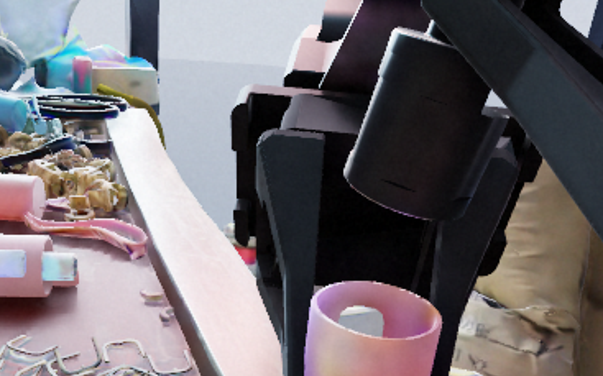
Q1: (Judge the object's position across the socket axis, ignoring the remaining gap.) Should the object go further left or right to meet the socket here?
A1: left
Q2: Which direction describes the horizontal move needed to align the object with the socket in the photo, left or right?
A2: Left
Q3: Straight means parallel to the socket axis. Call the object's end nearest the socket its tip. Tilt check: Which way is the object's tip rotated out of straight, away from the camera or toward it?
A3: The tip is rotated 2.1° away from the camera.
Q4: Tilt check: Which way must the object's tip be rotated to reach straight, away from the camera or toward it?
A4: The tip must be rotated 2.1° toward the camera.
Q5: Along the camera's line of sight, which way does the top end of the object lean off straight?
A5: Toward the camera
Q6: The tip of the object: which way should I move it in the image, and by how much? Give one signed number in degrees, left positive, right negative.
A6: -11.5°
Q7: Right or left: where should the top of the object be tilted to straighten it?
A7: left
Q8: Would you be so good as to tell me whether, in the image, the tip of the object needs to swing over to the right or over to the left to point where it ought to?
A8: It needs to swing 11.5° over to the right.
